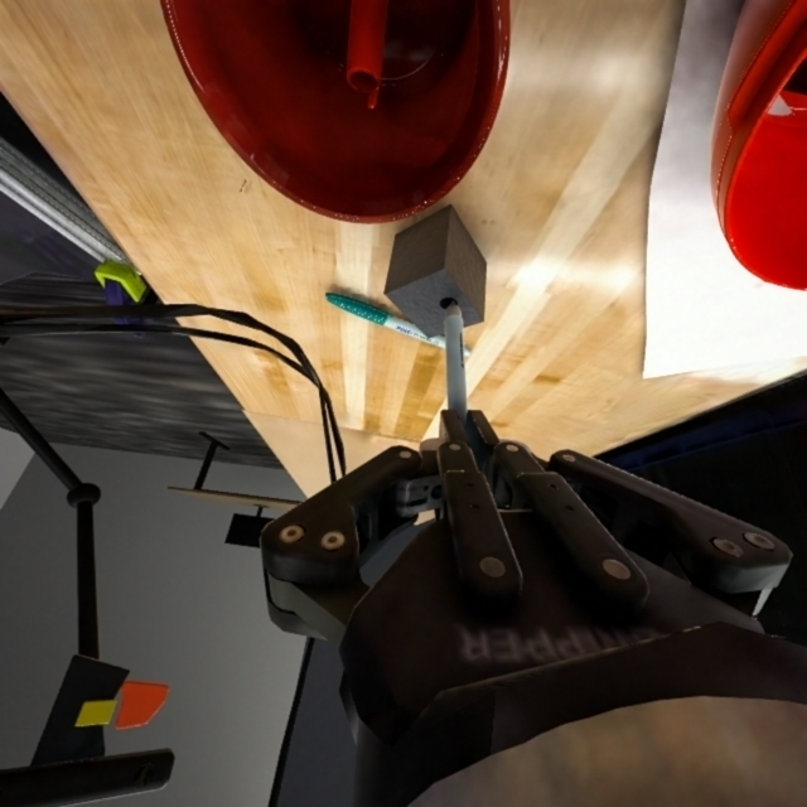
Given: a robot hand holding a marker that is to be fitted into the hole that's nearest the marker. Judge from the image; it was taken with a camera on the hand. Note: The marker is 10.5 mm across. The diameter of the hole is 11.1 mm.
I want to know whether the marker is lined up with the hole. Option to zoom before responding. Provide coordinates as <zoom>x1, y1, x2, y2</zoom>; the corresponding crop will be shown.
<zoom>370, 260, 500, 390</zoom>
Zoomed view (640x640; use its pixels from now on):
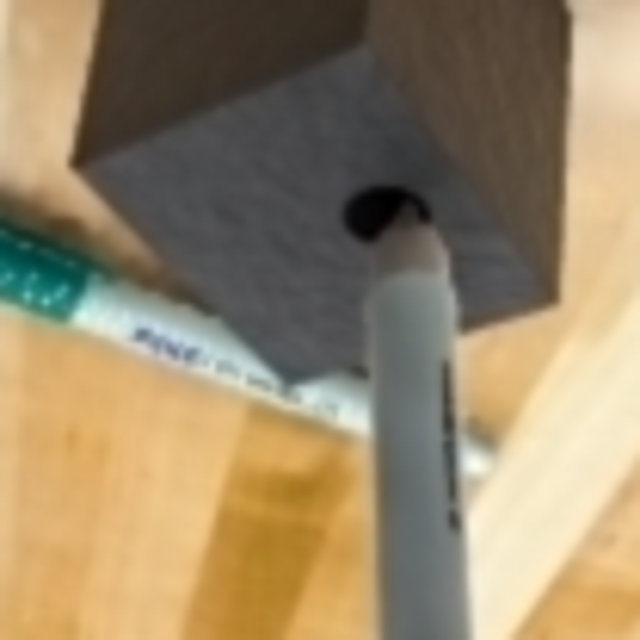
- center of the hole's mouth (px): (385, 216)
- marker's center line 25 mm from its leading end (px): (414, 371)
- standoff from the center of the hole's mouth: 1.4 mm
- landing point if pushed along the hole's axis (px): (407, 192)
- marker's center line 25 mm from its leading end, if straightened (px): (391, 371)
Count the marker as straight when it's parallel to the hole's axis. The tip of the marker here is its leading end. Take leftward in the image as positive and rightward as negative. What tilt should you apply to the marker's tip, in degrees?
-6°
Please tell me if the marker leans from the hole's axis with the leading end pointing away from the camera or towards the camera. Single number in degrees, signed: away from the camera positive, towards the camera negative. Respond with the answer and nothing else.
0
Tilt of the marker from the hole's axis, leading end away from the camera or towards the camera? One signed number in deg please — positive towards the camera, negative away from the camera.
0
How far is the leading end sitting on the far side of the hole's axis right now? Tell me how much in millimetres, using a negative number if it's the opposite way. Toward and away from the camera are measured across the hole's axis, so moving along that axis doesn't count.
-4.5
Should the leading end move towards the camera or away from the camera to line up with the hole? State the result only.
away
